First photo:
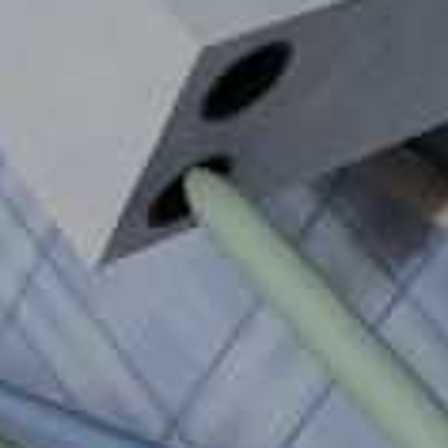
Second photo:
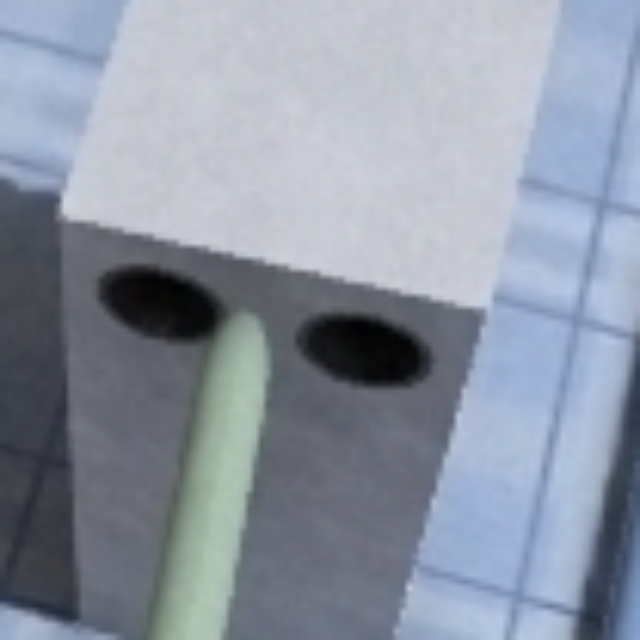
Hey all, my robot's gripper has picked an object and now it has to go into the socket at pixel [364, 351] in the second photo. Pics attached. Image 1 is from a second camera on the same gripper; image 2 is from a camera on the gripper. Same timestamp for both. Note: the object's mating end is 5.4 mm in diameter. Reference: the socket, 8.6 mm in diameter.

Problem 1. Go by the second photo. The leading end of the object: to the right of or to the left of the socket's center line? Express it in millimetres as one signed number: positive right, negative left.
-9
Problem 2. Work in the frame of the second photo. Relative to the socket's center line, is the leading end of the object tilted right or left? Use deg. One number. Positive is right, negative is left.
-4
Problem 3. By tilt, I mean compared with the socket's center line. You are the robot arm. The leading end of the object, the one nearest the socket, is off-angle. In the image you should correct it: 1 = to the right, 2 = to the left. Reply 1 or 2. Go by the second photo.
1
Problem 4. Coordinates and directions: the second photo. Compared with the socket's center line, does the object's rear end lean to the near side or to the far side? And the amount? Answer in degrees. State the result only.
1 degree to the near side
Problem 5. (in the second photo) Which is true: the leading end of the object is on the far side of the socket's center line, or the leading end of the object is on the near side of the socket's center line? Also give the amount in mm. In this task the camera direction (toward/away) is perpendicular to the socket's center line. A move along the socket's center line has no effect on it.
4 mm to the near side
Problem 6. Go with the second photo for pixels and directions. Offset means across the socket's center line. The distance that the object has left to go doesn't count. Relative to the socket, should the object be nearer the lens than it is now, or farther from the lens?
Farther
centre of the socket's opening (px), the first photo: (246, 82)
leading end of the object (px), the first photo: (189, 171)
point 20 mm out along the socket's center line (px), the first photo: (388, 248)
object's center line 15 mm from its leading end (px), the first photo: (293, 287)
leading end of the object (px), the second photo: (244, 312)
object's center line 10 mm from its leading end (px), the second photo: (221, 431)
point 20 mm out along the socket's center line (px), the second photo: (302, 589)
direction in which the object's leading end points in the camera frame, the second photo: [0.19, -0.89, 0.42]
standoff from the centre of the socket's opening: 2 mm
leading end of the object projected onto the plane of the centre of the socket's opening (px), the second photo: (249, 294)
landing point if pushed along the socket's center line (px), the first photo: (179, 159)
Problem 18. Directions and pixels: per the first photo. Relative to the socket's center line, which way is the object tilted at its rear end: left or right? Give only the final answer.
right
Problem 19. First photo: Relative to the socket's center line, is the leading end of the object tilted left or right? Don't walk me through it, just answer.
left
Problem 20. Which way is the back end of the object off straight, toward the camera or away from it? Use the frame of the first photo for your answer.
Toward the camera, by 4°.
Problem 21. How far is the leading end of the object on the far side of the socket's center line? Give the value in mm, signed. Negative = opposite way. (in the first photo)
4
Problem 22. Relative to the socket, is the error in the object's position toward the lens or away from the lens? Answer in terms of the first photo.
Away from the lens
